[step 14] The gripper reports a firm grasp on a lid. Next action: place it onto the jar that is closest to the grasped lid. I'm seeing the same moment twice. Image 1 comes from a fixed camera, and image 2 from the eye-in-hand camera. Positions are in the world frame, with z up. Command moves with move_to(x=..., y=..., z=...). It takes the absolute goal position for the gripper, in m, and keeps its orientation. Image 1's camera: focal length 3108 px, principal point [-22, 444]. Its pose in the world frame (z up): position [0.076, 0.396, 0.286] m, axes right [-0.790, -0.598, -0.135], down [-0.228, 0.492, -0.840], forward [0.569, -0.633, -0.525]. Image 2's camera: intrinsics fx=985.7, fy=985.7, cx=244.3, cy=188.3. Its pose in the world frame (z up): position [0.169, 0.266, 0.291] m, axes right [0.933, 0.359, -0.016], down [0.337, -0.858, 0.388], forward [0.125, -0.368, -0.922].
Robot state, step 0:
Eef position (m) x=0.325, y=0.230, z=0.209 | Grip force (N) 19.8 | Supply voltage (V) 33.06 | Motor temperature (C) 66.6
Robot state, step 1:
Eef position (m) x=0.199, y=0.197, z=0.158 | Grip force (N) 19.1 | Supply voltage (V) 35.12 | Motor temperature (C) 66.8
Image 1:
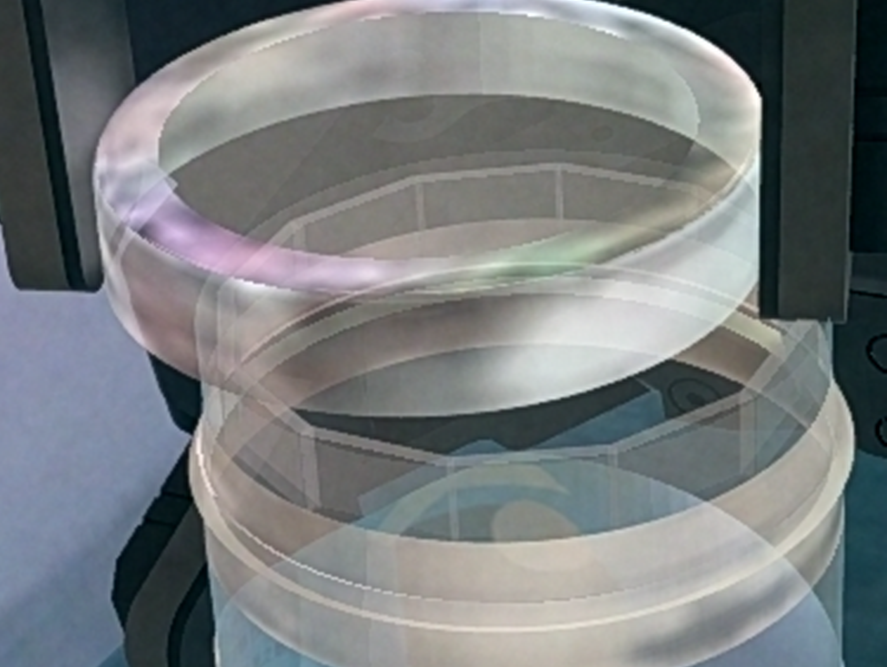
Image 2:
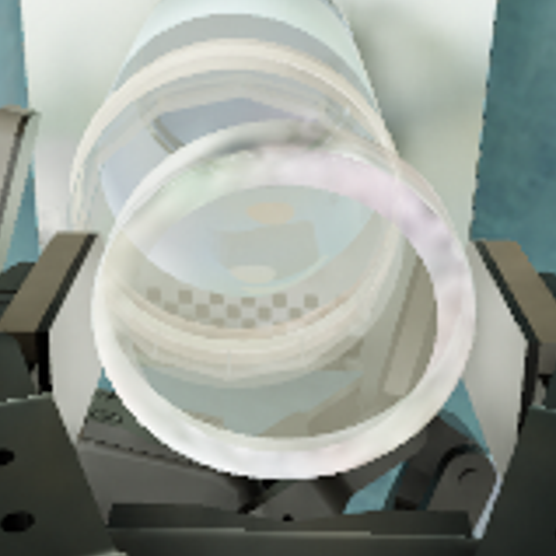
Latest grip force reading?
19.1 N
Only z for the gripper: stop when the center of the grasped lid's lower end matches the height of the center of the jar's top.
move_to(x=0.199, y=0.197, z=0.156)
